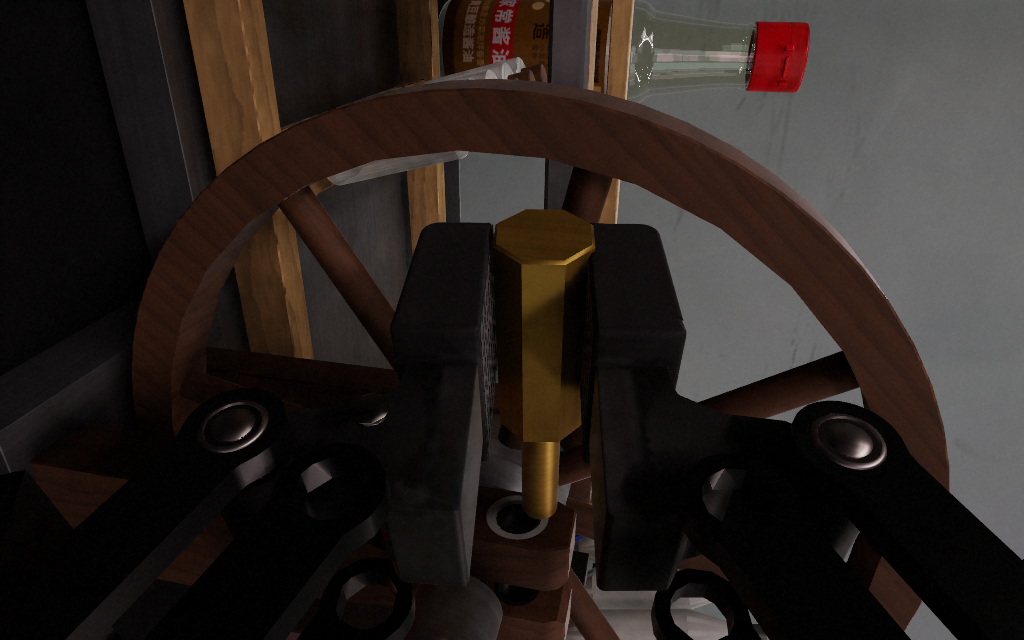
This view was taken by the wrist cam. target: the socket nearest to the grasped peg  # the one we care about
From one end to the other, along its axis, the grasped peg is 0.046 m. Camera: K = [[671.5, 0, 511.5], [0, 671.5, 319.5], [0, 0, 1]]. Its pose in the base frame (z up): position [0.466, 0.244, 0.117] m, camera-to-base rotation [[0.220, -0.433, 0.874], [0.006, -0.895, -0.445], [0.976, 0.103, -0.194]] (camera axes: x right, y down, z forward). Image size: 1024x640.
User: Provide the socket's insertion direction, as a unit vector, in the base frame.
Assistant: [0.00, -1.00, 0.03]
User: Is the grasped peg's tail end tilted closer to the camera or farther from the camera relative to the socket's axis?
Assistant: closer
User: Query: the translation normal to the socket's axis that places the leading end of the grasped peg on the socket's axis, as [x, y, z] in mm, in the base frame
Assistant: [-0.4, -0.1, -3.2]
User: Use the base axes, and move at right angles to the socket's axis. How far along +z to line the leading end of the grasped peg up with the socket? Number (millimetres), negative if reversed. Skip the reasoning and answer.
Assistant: -3.2
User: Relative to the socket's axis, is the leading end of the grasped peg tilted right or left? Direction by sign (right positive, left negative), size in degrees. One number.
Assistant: 0
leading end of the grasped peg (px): (539, 508)
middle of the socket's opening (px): (517, 517)
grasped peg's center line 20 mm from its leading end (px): (541, 412)
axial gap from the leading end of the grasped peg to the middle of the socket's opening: 1.9 mm
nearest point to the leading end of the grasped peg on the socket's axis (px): (517, 506)
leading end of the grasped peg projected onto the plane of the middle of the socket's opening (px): (539, 518)
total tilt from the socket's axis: 13°
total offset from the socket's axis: 3.2 mm
